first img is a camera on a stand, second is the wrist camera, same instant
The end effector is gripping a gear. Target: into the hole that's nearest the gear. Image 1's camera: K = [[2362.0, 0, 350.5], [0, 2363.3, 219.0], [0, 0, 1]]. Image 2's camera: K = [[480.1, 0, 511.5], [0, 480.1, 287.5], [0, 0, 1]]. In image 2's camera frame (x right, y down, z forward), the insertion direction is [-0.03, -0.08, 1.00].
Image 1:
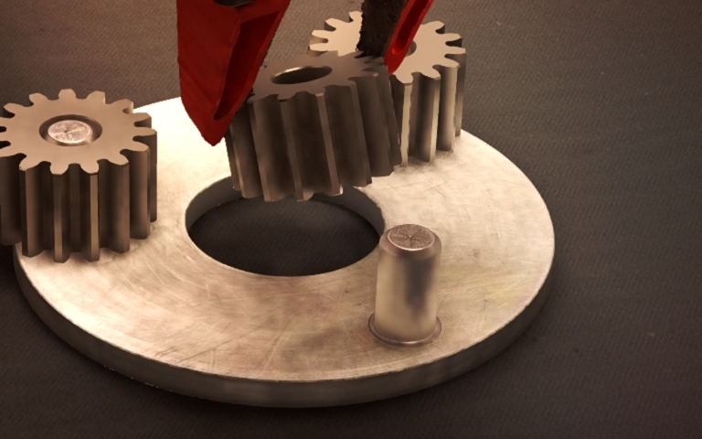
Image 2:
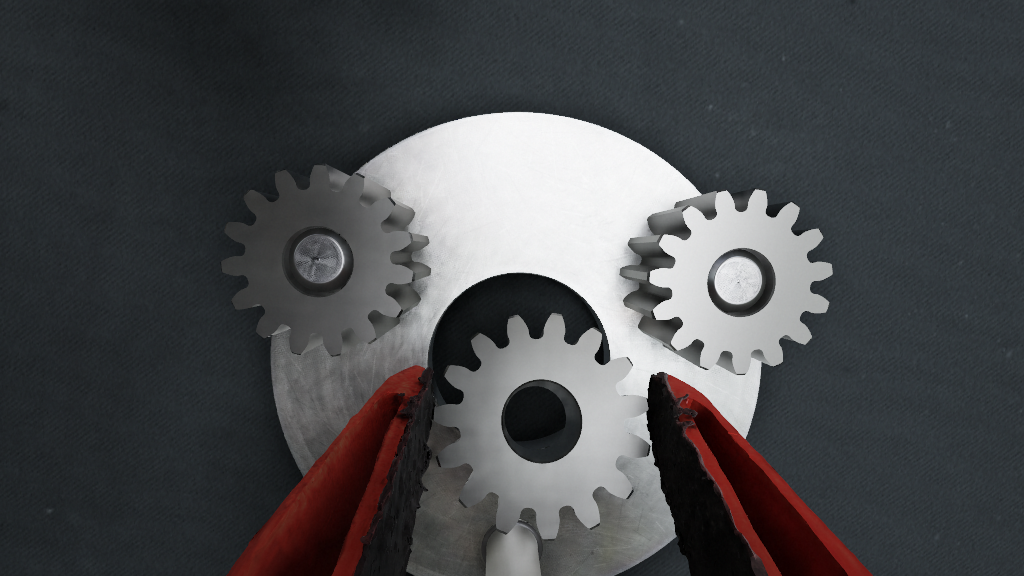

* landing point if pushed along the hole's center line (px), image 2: (530, 395)
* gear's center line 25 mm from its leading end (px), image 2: (541, 420)
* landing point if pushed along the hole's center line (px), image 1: (315, 233)

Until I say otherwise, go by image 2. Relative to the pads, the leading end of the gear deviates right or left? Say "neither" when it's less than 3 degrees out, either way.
neither
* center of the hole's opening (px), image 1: (284, 220)
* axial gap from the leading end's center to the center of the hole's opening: 17.7 mm
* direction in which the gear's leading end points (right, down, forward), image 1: [0.16, 0.94, 0.31]
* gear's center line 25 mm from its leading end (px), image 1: (301, 77)
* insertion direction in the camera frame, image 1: [-0.04, 0.84, 0.53]
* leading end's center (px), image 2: (535, 417)

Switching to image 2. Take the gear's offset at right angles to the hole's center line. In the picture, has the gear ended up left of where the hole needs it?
No

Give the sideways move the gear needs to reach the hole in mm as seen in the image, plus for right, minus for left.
-1.3 mm
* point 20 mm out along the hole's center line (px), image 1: (287, 153)
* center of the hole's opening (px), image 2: (519, 363)

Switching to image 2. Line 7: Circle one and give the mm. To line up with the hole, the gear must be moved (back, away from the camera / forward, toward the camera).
Forward, toward the camera, 9.5 mm

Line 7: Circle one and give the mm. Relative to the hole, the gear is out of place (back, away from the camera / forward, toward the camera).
Back, away from the camera, 9.5 mm

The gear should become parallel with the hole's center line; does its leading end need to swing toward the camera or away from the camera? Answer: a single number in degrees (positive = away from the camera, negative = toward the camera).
-18
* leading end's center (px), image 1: (317, 173)

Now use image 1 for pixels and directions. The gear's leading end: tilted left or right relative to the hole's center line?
right

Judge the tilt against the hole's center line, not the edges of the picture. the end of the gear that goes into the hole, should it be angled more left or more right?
left
